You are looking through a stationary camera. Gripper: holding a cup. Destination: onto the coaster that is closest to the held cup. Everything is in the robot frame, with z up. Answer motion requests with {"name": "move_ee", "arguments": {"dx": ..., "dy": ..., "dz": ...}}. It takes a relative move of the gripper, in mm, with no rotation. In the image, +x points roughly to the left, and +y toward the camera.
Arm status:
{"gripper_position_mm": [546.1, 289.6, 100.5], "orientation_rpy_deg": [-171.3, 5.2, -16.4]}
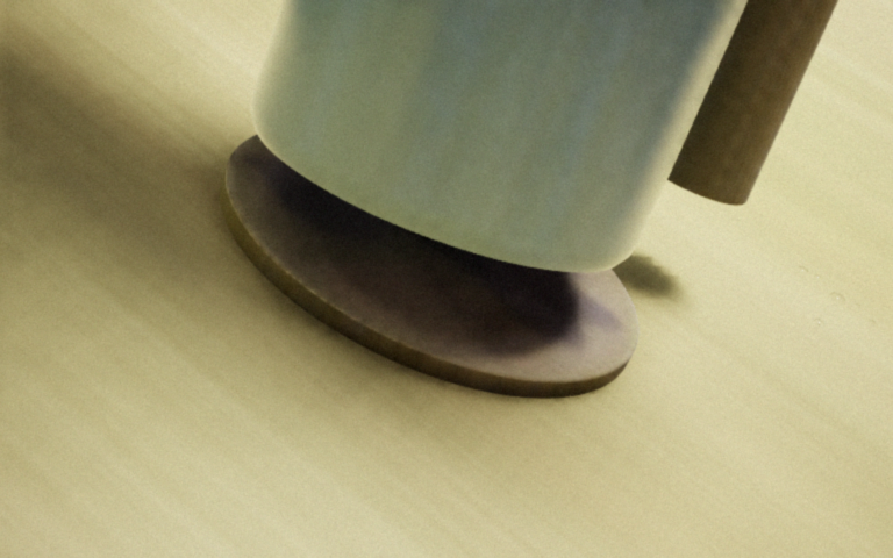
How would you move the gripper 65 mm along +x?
{"name": "move_ee", "arguments": {"dx": 65.0, "dy": 0.0, "dz": 0.0}}
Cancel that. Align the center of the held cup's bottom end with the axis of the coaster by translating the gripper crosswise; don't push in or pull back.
{"name": "move_ee", "arguments": {"dx": -4.6, "dy": -2.6, "dz": 0.0}}
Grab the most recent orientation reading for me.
[-171.3, 5.2, -16.4]
